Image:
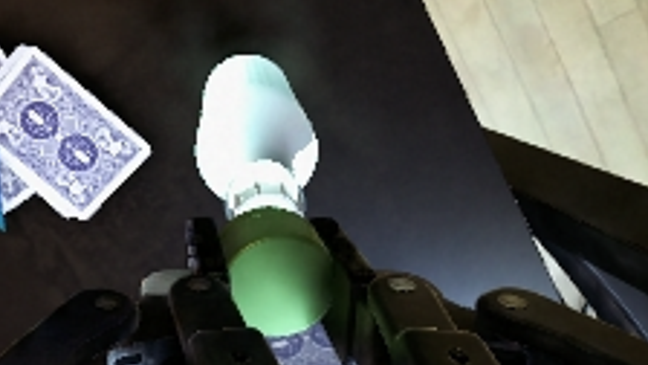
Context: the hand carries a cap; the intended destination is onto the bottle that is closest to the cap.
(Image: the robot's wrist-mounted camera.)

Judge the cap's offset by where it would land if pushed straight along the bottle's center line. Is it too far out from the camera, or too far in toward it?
Too far in toward the camera, 7 mm.
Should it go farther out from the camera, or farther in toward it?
Farther out from the camera, 7 mm.
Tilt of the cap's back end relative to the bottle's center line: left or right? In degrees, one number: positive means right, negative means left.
+6.5
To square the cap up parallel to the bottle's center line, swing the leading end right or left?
right
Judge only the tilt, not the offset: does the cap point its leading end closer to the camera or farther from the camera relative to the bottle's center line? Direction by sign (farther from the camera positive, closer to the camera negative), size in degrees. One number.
+1.3
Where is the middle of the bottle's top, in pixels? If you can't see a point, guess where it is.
(267, 225)
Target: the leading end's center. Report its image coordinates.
(266, 255)
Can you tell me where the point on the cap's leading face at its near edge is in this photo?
(258, 206)
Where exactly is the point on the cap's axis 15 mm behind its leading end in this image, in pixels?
(278, 285)
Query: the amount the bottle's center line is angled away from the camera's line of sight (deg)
26.8 degrees
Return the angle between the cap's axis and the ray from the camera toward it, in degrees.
28.8 degrees
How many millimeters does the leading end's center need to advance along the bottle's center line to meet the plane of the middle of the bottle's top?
32 mm
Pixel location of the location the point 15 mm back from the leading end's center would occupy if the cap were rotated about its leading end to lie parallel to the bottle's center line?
(271, 287)
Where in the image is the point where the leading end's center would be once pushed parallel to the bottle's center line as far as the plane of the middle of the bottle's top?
(258, 203)
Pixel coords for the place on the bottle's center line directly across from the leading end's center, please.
(276, 280)
